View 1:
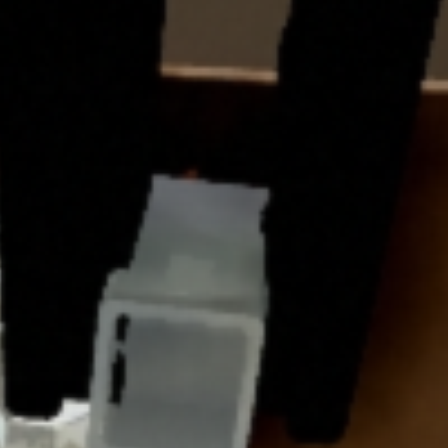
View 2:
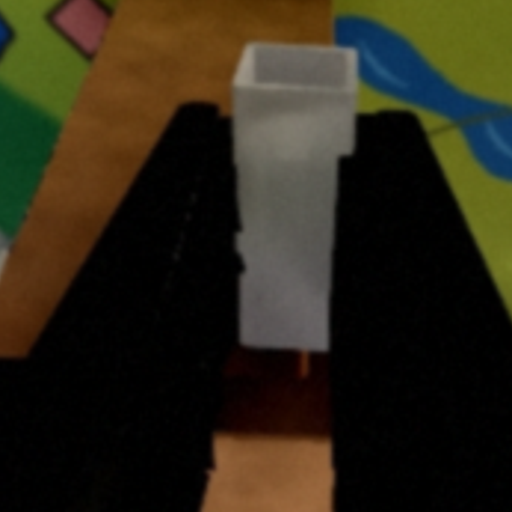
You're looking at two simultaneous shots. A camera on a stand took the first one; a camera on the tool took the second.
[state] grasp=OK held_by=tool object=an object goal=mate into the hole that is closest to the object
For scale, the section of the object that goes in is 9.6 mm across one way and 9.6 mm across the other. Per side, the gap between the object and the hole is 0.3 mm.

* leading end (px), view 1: (201, 247)
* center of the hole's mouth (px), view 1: (249, 250)
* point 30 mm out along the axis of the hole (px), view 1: (224, 309)
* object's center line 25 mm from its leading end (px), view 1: (174, 382)
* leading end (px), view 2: (289, 316)
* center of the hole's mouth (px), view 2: (256, 331)
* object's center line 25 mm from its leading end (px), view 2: (298, 77)
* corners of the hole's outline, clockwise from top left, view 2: (210, 288), (307, 292), (307, 378), (198, 374)
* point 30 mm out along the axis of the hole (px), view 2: (262, 83)
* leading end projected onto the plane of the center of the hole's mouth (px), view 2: (288, 335)
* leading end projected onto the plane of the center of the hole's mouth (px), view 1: (204, 242)
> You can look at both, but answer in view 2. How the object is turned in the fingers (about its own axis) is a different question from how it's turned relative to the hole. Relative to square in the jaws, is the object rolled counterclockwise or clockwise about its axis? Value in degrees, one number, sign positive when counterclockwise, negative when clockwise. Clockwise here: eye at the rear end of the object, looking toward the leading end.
-2
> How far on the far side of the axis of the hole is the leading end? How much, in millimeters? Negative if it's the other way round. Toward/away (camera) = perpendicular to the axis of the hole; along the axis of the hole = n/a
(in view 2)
-0.3
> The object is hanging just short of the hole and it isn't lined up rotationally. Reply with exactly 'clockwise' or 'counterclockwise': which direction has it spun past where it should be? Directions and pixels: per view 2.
clockwise
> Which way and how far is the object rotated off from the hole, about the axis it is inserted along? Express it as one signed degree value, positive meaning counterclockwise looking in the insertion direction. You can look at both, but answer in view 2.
-3°
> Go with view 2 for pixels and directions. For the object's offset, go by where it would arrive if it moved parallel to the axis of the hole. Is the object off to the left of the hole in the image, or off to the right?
It's off to the right.
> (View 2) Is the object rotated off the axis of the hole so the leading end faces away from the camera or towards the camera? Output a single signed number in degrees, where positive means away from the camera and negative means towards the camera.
-12
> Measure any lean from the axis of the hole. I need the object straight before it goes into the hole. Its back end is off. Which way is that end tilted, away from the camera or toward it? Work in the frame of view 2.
Away from the camera.
